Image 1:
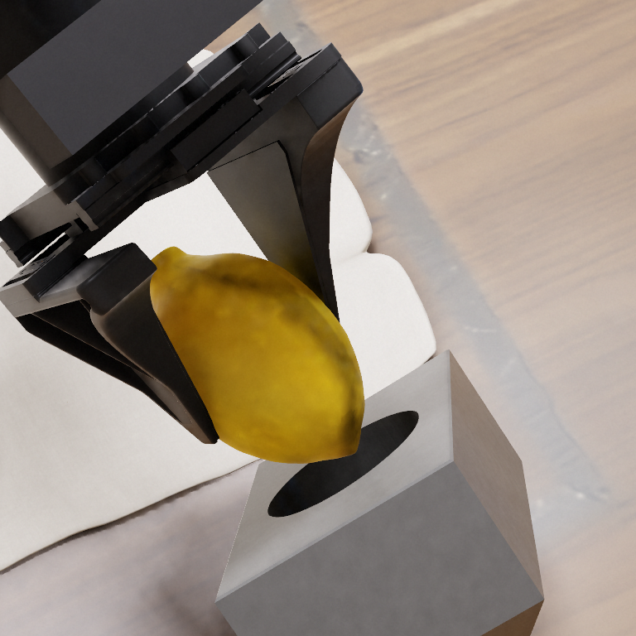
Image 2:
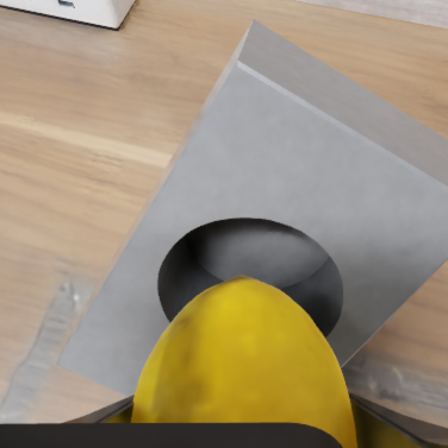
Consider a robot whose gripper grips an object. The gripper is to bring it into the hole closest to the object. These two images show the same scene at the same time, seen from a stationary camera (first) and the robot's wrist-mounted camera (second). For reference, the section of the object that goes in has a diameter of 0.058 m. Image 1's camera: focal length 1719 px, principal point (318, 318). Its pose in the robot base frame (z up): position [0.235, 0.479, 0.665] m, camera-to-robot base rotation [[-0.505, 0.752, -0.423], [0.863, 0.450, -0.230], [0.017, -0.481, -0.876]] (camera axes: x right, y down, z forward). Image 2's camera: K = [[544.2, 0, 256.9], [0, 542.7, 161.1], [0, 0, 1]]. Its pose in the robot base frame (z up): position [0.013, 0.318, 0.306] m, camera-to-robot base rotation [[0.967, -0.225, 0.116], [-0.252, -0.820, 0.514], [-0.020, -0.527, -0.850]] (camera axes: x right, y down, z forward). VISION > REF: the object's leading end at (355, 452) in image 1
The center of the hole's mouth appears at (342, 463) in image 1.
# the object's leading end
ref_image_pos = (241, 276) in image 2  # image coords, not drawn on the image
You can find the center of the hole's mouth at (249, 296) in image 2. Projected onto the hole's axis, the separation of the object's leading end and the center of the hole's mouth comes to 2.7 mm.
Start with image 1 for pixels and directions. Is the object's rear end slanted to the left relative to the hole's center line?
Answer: yes

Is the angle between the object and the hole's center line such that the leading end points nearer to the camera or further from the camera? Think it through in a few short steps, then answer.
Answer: If it were straight, the object would be seen about 77° from end-on
It's seen about 97° from end-on
Its rear end leans 97 - 77 = 20° further from the camera, so its leading end points nearer to the camera
=> nearer

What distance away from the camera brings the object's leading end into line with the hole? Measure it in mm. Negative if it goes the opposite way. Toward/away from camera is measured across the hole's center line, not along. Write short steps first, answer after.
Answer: Image 1: leading end at (355, 452), hole at (342, 463)
Image 2: leading end at (241, 276), hole at (249, 296)
Let g be the gap along the axis, d the offset away from image 1's camera, and s the offset to the right in image 1
s ≈ 5.5 mm
In image 1 it looks 0.5 mm out along the axis: 0.97 g + 0.23 d = 0.5
In image 2 it looks -5.7 mm out along the axis: 0.65 g + 0.74 d - 0.16 s = -5.7
Solving: g = 2.6 mm, d = -8.8 mm
=> +8.8

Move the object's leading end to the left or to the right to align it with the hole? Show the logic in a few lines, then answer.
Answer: Leading end at (355, 452), hole at (342, 463)
Gap along the axis ≈ 2.7 mm
Pushed straight in, it lands at (359, 459)
Its miss has a component of 16.5 px to the right
Scale that way ≈ 2.98 px/mm
Offset = 16.5 / 2.98 = 5.5 mm
=> left

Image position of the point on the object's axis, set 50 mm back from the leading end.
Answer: (249, 350)

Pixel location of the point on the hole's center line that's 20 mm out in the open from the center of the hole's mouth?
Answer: (310, 415)

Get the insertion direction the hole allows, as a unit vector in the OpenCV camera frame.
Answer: [0.55, 0.82, 0.16]

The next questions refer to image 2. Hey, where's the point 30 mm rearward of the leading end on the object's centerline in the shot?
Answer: (240, 372)

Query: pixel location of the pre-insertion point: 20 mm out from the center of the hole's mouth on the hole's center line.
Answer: (243, 341)

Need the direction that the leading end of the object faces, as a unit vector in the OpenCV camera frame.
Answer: [-0.02, -0.76, 0.64]

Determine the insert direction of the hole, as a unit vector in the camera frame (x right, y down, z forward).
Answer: [0.08, -0.45, 0.89]

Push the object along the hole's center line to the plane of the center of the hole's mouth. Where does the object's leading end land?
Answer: (242, 270)
